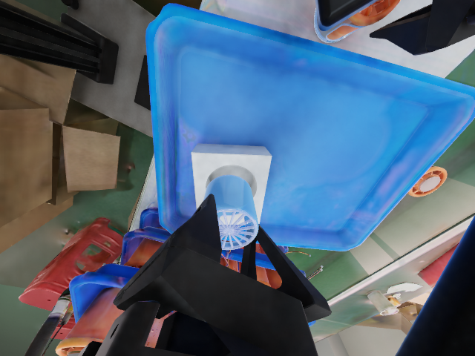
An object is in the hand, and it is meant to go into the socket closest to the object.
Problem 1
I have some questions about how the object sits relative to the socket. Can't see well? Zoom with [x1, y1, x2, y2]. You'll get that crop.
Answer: [170, 160, 290, 280]
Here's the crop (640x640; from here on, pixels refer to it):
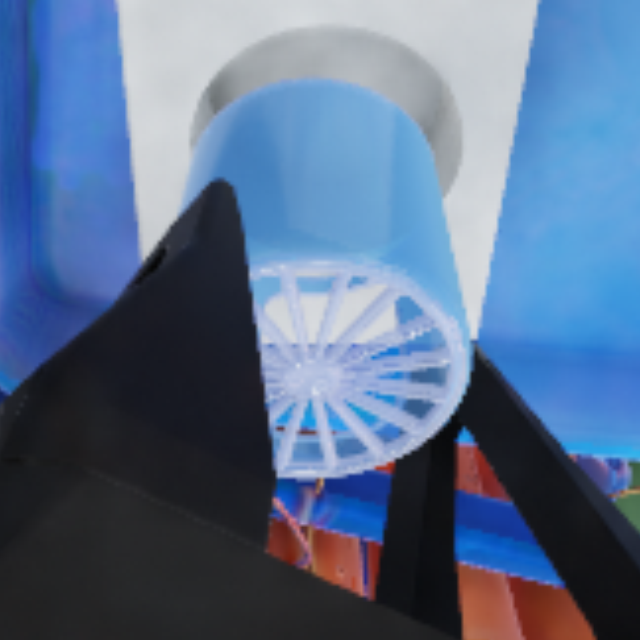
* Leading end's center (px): (313, 186)
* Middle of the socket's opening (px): (328, 150)
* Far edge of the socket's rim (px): (329, 256)
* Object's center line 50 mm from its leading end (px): (310, 358)
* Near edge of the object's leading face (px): (311, 76)
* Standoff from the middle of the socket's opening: 1.9 mm
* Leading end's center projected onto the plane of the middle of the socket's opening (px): (313, 181)
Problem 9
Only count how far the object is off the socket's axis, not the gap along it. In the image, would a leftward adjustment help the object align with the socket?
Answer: No
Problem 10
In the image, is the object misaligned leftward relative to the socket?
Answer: Yes
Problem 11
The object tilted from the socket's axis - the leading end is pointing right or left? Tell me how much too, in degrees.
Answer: 0 degrees
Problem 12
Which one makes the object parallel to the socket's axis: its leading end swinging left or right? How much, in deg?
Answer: 0 degrees
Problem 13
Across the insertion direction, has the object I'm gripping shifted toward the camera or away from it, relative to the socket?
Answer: It has shifted away from the camera.
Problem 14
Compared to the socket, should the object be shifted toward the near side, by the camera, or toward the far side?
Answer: Toward the near side, 8.3 mm.
